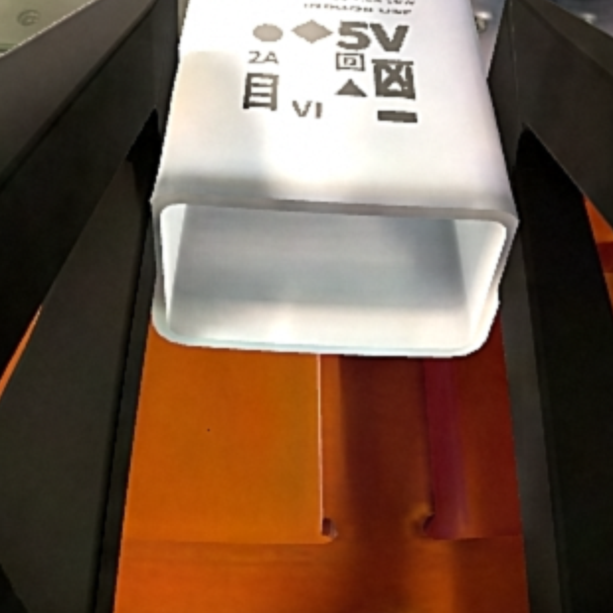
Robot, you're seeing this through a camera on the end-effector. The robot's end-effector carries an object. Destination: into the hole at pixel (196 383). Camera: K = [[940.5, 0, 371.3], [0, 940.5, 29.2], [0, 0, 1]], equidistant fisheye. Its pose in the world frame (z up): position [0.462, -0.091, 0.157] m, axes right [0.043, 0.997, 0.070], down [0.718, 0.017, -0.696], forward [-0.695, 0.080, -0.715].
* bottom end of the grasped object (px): (318, 195)
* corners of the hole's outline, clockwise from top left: (84, 239), (328, 245), (336, 545), (48, 533)
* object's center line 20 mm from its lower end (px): (333, 66)
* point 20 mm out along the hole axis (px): (182, 322)
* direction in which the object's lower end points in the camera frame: [-0.11, 0.80, 0.59]
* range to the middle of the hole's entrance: 13.8 cm
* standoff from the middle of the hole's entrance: 32.4 mm
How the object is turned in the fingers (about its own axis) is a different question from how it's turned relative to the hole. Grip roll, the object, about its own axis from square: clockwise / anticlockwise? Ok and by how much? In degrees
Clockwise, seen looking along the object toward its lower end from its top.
0°
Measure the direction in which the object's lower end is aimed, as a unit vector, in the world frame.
[0.16, -0.05, -0.99]
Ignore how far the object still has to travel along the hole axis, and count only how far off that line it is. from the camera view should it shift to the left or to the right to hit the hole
to the left
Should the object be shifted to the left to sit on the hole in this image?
Yes
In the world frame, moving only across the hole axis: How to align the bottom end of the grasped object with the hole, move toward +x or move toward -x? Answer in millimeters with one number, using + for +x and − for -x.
11.4
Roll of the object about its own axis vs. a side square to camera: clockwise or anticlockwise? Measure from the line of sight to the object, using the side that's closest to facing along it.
anticlockwise
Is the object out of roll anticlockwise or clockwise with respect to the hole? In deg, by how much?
clockwise, 1°
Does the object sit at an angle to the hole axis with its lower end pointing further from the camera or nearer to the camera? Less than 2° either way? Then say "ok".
nearer
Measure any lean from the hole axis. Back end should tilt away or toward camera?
toward
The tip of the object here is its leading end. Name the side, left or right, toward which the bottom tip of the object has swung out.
left
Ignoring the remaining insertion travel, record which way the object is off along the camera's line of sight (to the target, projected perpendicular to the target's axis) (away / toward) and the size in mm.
Away, 9.7 mm
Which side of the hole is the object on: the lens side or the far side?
the far side
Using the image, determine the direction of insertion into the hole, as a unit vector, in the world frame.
[0.00, 0.00, -1.00]
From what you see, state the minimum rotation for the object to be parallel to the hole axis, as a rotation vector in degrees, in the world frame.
[3, 9, 0]
